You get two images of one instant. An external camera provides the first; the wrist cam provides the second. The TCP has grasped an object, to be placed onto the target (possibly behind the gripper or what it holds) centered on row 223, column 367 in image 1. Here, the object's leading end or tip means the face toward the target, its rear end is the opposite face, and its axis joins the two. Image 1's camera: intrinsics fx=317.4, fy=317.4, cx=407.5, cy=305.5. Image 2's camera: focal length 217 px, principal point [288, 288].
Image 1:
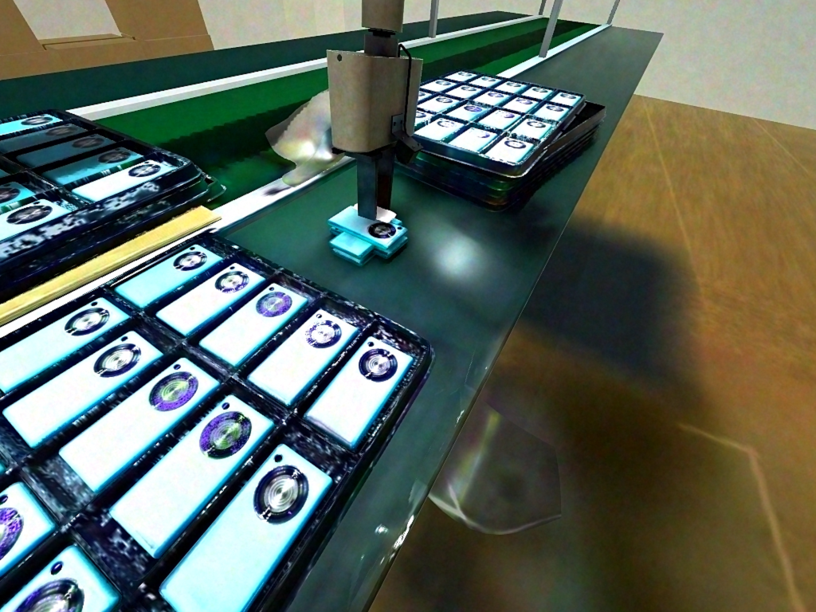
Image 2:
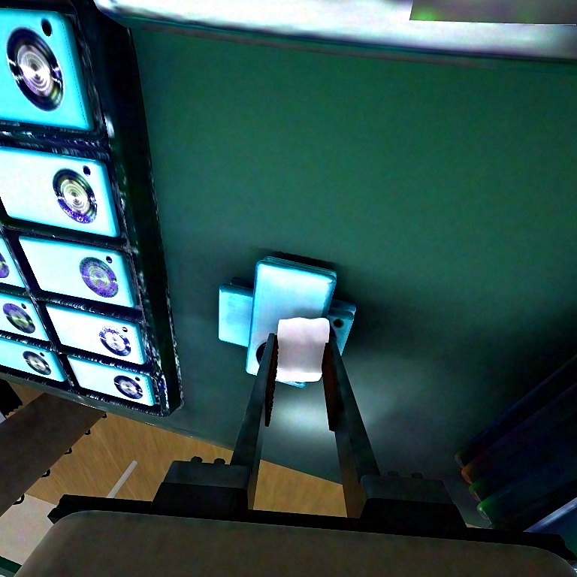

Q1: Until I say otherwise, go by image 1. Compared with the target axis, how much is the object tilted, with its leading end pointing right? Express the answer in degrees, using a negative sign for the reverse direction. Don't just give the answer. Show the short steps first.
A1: Leading end at [374, 212]
10 mm back along its center line: [375, 206]
If it were straight, that would be at [374, 206]
The difference has a component of 1.0 px right
At about 0.71 px/mm, that's 1.0 / 0.71 = 1.4 mm
Its rear end leans asin(1.4 / 10) = 8° that way, so its leading end points left
So: -8
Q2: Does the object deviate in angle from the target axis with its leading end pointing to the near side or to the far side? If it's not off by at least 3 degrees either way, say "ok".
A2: near side
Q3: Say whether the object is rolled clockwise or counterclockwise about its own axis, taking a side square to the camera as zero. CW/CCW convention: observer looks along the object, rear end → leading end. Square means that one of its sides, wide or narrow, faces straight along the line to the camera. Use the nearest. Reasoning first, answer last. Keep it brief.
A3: Across its leading end, its midline runs from [356, 205] to [393, 220]
Square to the camera, that would run from [352, 208] to [395, 216]
So it's rolled about 27° clockwise
So: clockwise
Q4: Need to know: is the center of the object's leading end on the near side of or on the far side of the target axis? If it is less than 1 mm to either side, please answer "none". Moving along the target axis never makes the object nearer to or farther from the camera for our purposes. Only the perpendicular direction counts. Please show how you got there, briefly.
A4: Image 1: leading end at [374, 212], target at [367, 223]
Image 2: leading end at [301, 350], target at [283, 334]
Let g be the gap along the axis, d the offset away from image 1's camera, and s the offset to the right in image 1
s ≈ 10.5 mm
In image 1 it looks 15.5 mm out along the axis: 0.84 g + 0.55 d - 0.01 s = 15.5
In image 2 it looks 6.3 mm out along the axis: 0.62 g - 0.55 d + 0.56 s = 6.3
Solving: g = 11.0 mm, d = 11.6 mm
So: far side
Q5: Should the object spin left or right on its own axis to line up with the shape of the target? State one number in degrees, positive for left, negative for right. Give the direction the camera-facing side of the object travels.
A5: 6
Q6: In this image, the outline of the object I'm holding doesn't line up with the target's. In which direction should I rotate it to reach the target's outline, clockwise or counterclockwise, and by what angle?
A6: Clockwise, 6°.
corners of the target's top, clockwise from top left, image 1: [327, 219], [351, 204], [407, 228], [386, 246]
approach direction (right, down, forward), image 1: [-0.06, 0.67, 0.74]
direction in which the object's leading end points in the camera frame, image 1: [-0.19, 0.73, 0.65]
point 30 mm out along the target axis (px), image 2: [274, 362]
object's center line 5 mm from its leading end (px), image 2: [301, 355]
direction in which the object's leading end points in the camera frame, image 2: [0.04, -0.49, 0.87]
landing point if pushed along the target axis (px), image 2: [303, 340]
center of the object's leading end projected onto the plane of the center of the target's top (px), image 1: [374, 219]
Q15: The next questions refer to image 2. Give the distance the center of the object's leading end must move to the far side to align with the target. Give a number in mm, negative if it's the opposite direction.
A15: -0.5
